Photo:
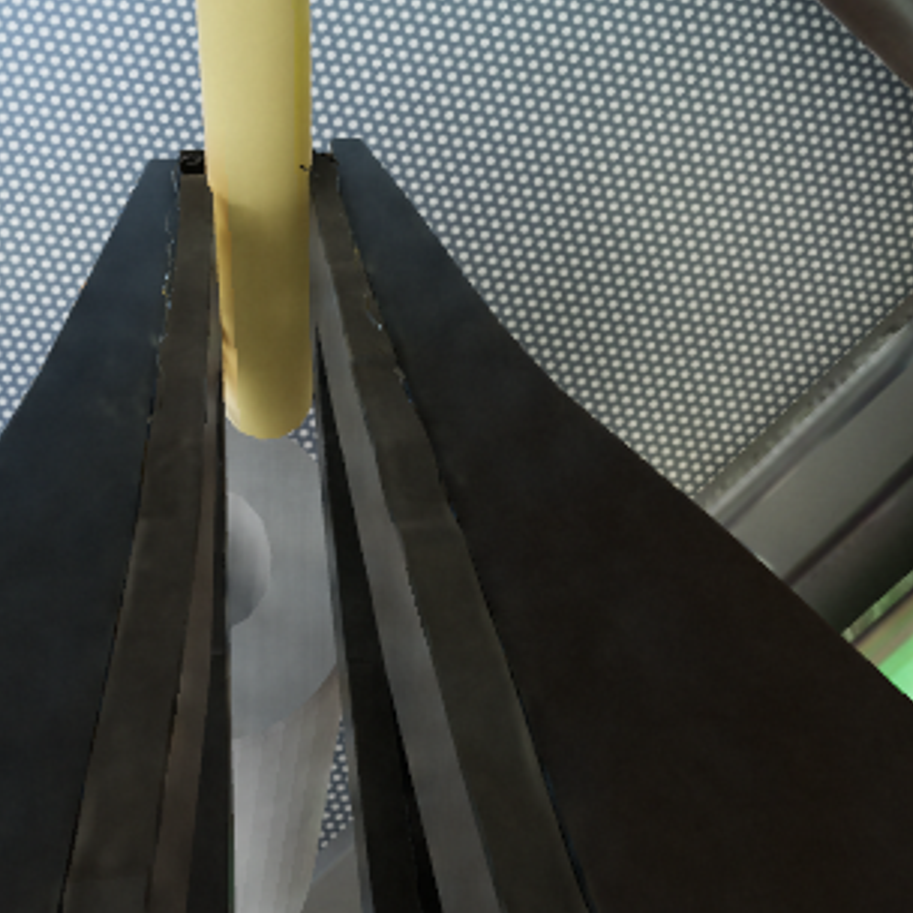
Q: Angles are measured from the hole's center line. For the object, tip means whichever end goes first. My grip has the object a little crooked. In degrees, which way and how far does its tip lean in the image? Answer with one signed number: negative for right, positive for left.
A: -5°

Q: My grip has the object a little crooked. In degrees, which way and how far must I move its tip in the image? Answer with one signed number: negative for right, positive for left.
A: 5°

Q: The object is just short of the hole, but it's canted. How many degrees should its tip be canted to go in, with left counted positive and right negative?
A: +5°

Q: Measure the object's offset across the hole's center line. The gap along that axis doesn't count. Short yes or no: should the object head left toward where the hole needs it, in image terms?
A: Yes

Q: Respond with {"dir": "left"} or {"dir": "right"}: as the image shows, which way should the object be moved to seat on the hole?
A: {"dir": "left"}

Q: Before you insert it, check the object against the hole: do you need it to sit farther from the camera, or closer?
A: Closer

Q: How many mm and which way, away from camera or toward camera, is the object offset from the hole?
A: 3.5 mm away from the camera.

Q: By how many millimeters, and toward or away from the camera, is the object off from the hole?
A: 3.5 mm away from the camera.
